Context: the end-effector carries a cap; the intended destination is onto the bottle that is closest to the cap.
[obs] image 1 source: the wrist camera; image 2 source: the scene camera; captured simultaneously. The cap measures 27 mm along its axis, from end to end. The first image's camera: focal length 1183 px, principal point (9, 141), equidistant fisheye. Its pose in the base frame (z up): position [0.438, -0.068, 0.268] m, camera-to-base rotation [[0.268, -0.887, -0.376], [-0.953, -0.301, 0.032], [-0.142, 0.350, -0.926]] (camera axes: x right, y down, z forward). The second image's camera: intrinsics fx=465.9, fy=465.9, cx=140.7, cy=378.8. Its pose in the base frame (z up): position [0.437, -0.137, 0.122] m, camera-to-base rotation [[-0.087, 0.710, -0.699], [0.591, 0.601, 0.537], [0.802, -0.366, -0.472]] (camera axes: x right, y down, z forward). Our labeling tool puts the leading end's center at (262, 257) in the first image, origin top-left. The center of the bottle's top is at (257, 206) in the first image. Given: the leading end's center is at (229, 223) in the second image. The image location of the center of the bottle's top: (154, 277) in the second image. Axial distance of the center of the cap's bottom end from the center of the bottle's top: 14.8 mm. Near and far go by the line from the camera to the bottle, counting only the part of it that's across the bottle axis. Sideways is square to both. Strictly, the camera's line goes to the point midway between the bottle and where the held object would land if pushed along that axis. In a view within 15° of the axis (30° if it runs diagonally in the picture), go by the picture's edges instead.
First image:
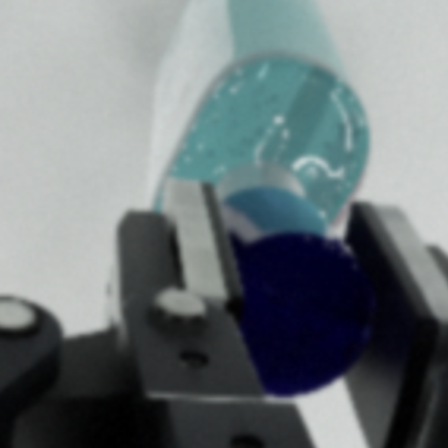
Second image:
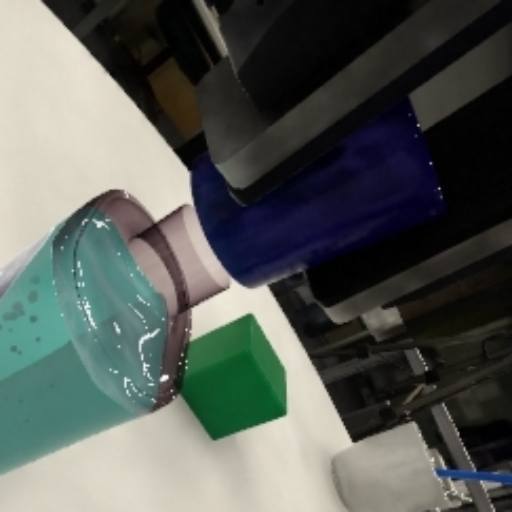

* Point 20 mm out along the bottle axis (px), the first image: (264, 260)
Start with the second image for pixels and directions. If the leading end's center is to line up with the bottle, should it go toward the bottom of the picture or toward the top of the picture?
Down
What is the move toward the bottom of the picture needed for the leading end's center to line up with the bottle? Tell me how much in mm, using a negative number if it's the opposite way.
1.4
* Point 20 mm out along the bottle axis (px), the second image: (262, 215)
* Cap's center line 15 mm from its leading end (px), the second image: (323, 174)
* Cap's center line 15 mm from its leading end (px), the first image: (276, 289)
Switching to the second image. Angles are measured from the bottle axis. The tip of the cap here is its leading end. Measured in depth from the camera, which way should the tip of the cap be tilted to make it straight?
Toward the camera
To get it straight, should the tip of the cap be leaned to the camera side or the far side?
Lean it 9° to the camera side.
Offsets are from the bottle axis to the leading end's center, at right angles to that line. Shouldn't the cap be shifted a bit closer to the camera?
Yes
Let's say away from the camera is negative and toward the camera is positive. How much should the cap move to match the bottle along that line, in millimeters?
+1.4 mm
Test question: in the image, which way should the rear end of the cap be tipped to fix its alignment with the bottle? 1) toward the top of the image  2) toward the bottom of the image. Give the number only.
1
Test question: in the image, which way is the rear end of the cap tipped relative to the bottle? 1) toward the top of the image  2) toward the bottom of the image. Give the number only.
2
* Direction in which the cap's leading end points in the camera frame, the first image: [0.07, -0.20, 0.98]
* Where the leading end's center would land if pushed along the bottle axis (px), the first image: (257, 217)
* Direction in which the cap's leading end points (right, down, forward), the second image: [-0.76, 0.26, 0.60]
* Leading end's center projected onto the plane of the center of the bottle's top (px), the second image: (153, 268)
